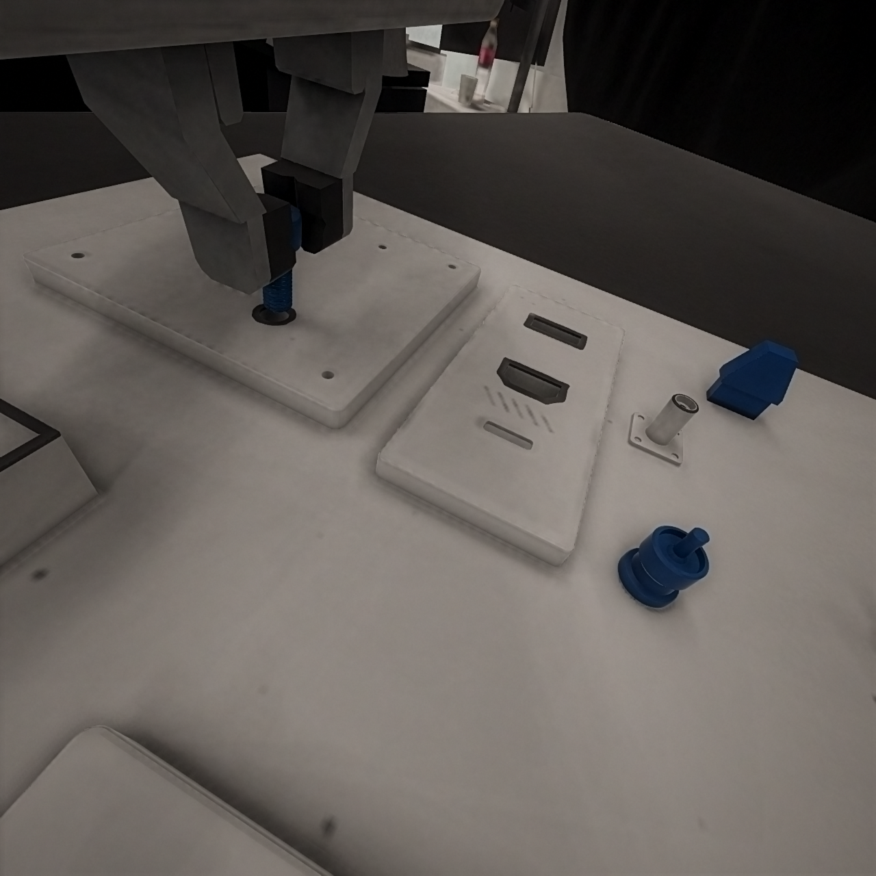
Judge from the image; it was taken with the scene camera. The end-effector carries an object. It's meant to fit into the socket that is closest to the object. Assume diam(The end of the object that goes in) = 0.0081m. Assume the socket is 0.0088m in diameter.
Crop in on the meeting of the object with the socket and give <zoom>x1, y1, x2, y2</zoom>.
<zoom>220, 250, 320, 350</zoom>
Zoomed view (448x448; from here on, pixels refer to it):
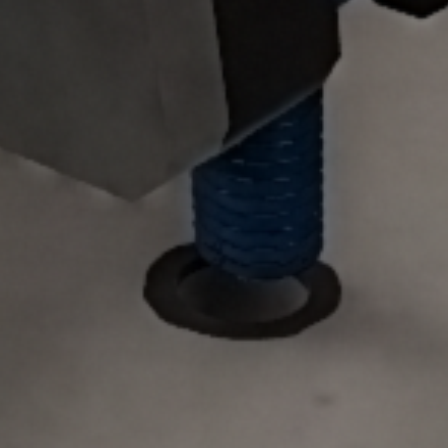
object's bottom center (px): (259, 246)
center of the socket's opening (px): (242, 286)
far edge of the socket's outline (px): (240, 251)
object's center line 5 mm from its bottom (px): (257, 183)
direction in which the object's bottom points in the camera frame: [-0.26, 0.59, 0.77]
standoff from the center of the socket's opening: 4 mm
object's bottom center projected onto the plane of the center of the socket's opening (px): (263, 304)
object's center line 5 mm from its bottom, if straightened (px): (255, 178)
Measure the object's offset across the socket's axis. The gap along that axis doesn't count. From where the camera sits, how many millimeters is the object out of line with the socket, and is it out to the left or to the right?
1 mm, to the right
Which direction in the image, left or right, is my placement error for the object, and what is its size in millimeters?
Right, 1 mm
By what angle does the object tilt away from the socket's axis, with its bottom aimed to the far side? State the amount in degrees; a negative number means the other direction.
6.0
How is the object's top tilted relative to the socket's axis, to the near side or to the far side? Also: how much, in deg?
6.0 deg to the near side
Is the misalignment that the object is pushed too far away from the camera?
No
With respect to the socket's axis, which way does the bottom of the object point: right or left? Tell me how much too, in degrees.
1.5 deg left
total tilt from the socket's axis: 6.2 deg
